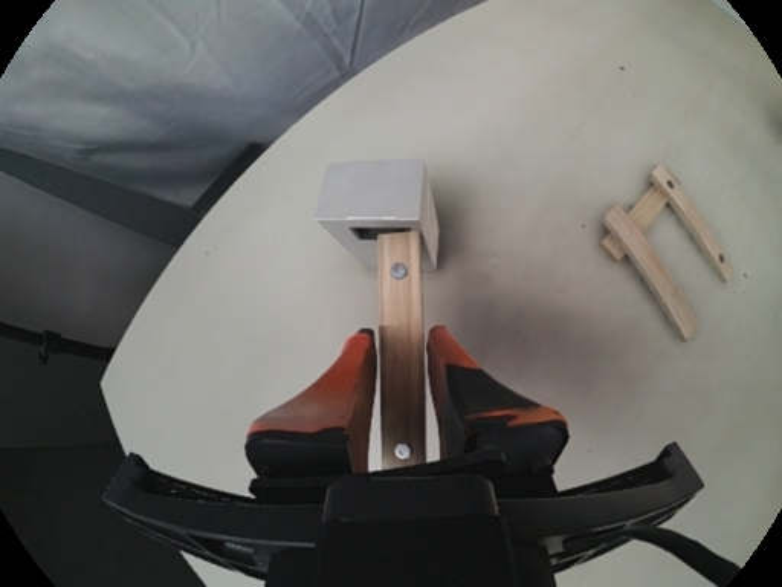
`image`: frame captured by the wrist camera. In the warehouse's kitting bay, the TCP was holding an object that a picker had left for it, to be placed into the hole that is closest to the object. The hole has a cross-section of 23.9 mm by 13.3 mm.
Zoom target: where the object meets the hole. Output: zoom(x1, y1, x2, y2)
zoom(310, 180, 510, 380)
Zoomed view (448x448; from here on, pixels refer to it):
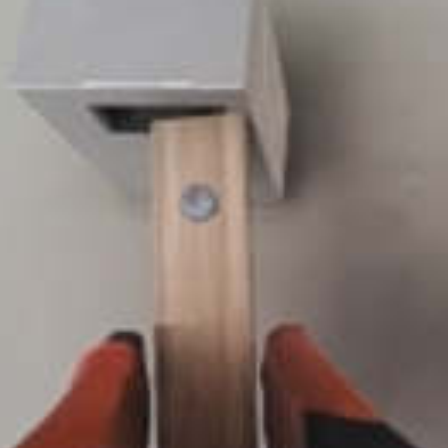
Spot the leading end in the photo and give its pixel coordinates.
(199, 123)
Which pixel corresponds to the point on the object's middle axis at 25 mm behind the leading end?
(203, 244)
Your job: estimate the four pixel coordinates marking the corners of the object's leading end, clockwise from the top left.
(151, 120), (242, 111), (246, 126), (159, 134)
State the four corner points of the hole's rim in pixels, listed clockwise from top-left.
(98, 107), (213, 108), (224, 134), (118, 131)
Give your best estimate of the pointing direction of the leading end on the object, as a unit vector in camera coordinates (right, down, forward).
[-0.02, -0.98, 0.21]
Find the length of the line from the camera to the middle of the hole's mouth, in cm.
14.4 cm
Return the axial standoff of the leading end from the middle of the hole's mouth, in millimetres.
1.3
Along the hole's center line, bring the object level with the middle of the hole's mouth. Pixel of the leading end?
(200, 117)
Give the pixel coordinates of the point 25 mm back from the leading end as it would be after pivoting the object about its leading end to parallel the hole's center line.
(185, 244)
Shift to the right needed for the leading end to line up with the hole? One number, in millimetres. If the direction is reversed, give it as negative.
-7.5
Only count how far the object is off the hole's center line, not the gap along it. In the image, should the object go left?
Yes
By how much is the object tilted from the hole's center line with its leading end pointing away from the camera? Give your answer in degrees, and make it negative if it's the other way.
+2.0
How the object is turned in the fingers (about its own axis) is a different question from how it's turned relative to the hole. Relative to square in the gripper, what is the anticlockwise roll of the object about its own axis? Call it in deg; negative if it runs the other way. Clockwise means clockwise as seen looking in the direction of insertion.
+9.5
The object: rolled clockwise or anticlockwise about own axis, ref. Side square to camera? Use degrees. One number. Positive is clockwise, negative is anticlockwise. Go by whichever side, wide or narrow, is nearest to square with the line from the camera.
-8.8
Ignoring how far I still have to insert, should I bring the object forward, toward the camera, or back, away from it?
I should bring it back.
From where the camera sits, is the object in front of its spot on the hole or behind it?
in front
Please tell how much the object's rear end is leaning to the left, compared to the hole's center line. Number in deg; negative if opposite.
-7.9
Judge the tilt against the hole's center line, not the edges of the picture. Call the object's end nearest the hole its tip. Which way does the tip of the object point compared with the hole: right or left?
Left
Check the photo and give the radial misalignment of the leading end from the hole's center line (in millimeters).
8.8
